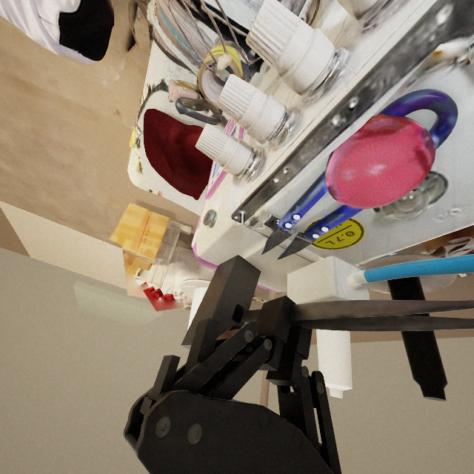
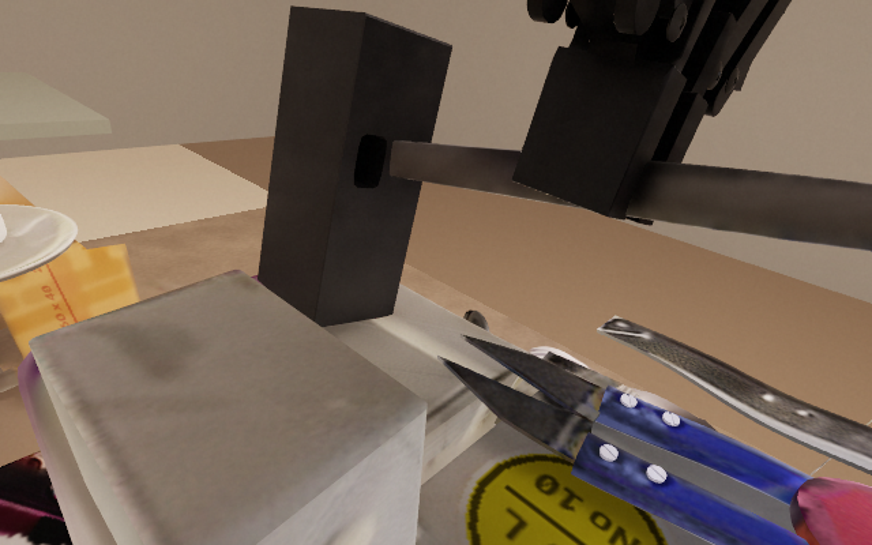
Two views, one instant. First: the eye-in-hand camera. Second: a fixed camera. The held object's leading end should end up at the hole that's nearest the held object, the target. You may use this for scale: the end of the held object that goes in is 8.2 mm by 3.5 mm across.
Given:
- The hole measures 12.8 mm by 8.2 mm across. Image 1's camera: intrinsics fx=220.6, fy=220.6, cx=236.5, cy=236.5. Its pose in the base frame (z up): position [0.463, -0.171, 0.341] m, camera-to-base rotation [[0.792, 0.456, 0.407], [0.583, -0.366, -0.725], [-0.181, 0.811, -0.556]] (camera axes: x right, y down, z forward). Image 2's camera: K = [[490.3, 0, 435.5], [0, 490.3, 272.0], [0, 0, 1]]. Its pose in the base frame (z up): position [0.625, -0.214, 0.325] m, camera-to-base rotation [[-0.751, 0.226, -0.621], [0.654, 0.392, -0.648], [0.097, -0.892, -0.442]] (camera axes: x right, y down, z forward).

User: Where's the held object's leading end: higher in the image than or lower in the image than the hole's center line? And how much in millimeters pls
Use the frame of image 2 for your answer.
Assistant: 3 mm higher

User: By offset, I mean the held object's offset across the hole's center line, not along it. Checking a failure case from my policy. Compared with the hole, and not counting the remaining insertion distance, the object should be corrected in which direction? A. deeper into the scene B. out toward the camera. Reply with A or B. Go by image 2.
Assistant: A

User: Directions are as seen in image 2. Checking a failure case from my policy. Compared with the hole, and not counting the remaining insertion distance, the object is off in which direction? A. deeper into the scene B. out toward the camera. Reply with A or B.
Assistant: B

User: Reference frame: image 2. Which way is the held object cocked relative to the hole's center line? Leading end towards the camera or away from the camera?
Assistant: Towards

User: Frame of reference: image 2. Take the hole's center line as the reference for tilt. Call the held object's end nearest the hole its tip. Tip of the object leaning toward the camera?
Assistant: Yes

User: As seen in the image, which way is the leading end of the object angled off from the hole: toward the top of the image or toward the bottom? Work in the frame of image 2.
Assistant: bottom

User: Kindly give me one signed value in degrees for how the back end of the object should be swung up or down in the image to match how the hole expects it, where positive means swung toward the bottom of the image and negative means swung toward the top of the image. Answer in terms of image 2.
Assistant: +10°
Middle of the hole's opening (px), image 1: [238, 313]
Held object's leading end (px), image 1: [244, 316]
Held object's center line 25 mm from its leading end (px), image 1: [264, 316]
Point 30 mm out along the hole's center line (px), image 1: [264, 308]
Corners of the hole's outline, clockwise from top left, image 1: [236, 303], [245, 308], [239, 324], [231, 319]
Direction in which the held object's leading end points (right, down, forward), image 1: [-0.45, 0.31, 0.84]
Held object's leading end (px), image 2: [394, 158]
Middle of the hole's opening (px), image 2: [370, 162]
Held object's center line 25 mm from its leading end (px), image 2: [484, 170]
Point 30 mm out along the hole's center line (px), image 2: [456, 198]
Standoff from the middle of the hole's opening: 9 mm
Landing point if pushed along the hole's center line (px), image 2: [371, 149]
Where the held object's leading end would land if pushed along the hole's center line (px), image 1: [237, 317]

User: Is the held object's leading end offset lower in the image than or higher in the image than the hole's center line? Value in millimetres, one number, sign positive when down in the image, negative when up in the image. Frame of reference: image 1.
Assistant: 3

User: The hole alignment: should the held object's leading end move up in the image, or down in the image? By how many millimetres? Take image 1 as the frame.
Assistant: 3 mm up
